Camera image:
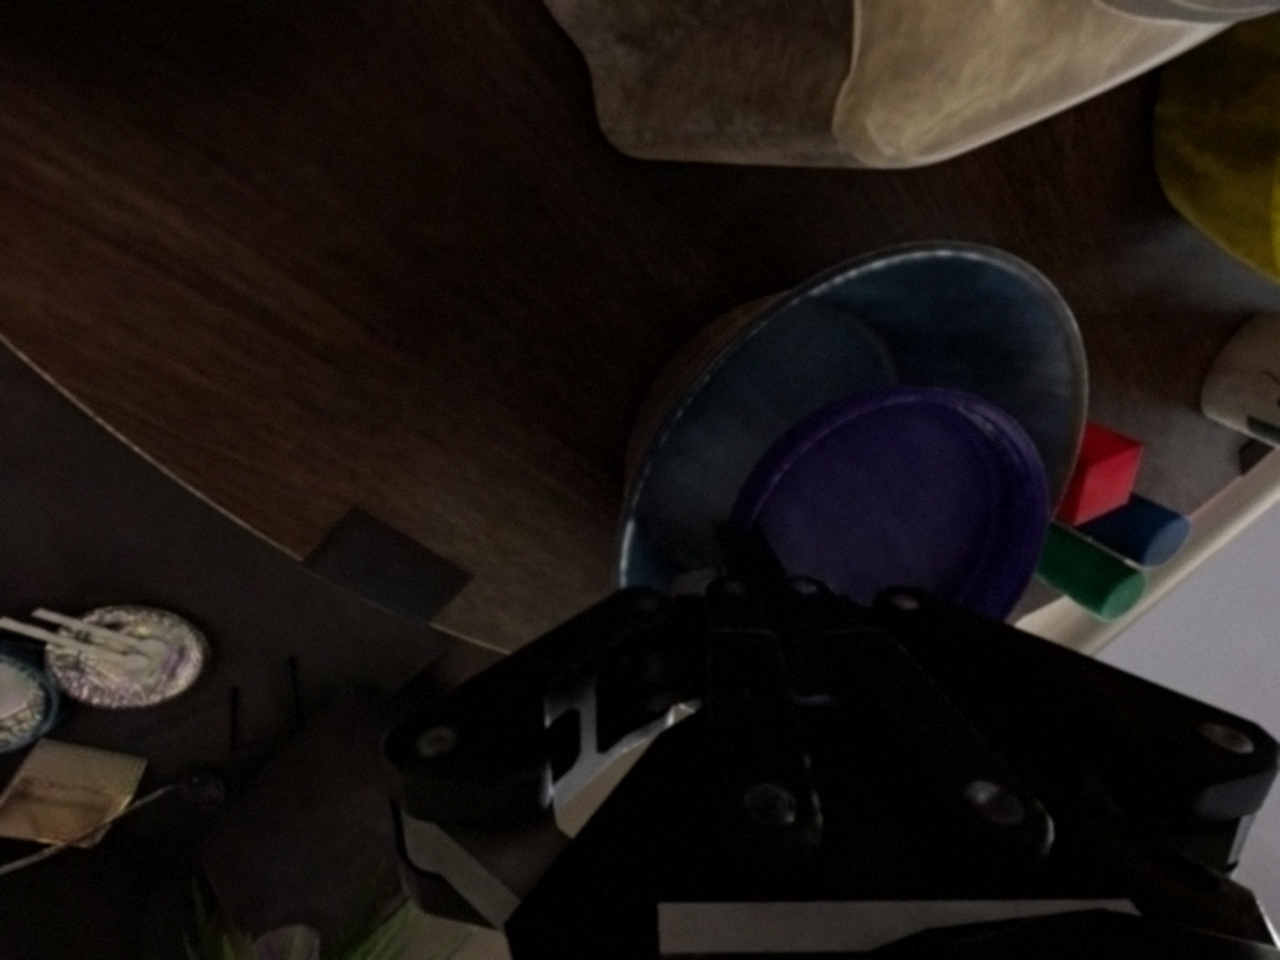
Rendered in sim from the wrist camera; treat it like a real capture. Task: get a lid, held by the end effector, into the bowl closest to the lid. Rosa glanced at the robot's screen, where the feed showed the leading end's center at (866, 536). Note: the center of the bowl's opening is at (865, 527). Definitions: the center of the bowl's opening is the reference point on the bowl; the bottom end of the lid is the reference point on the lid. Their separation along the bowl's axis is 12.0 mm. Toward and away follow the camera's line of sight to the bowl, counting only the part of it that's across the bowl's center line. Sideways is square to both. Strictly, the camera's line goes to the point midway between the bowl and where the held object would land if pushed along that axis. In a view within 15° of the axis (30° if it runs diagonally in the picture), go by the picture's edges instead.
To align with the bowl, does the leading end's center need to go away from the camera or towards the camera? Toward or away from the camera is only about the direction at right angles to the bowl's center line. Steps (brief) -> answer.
Leading end at (866, 536), bowl at (865, 527)
Gap along the axis ≈ 12.0 mm
Pushed straight in, it lands at (841, 516)
Its miss has a component of 26.1 px towards the camera
Scale that way ≈ 2.08 px/mm
Offset = 26.1 / 2.08 = 12.5 mm
Final answer: Away
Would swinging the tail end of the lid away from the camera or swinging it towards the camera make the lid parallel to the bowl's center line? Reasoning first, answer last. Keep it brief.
If it were straight, the lid would be seen about 52° from end-on
It's seen about 40° from end-on
Its tail end leans 52 - 40 = 12° towards the camera, so its leading end points away from the camera
Final answer: Away
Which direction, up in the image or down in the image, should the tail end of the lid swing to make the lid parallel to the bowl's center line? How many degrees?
0 degrees
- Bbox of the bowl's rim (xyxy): [621, 254, 1070, 719]
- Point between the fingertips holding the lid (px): (731, 552)
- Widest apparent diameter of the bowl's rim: 539 px
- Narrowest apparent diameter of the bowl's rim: 355 px
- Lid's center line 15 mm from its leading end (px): (895, 559)
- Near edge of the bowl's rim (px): (694, 390)
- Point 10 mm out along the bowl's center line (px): (886, 544)
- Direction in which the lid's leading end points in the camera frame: [-0.19, -0.34, 0.92]
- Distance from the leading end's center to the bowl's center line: 12.7 mm
